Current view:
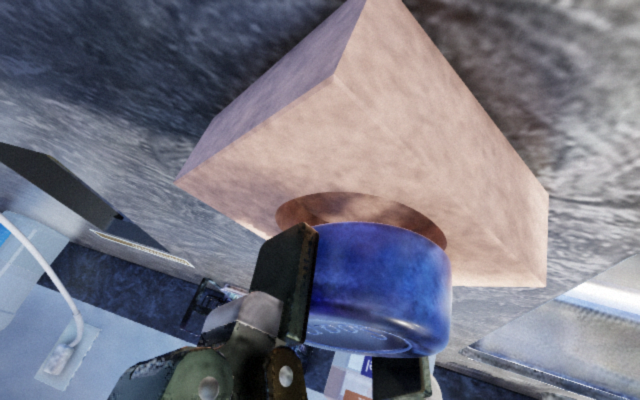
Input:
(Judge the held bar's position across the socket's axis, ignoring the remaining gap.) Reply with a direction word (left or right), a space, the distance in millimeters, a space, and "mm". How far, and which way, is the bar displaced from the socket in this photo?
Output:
right 3.7 mm

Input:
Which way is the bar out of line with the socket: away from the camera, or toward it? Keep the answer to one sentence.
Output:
It is out of line toward the camera.

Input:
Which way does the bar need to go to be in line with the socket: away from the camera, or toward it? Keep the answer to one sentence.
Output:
It needs to go away from the camera.

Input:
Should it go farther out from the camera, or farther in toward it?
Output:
Farther out from the camera, 3.3 mm.

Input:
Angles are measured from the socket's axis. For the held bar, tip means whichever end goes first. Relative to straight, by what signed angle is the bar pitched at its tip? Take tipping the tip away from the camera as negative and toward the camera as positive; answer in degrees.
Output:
-4°

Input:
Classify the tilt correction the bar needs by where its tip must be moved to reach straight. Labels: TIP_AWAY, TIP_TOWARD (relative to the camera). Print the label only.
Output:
TIP_TOWARD

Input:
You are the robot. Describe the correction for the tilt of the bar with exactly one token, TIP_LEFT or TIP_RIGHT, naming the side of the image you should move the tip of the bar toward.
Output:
TIP_RIGHT

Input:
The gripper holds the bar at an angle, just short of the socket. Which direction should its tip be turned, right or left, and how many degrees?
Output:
Right, 5 degrees

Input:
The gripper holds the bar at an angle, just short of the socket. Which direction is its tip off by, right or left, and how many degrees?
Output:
Left, 5 degrees
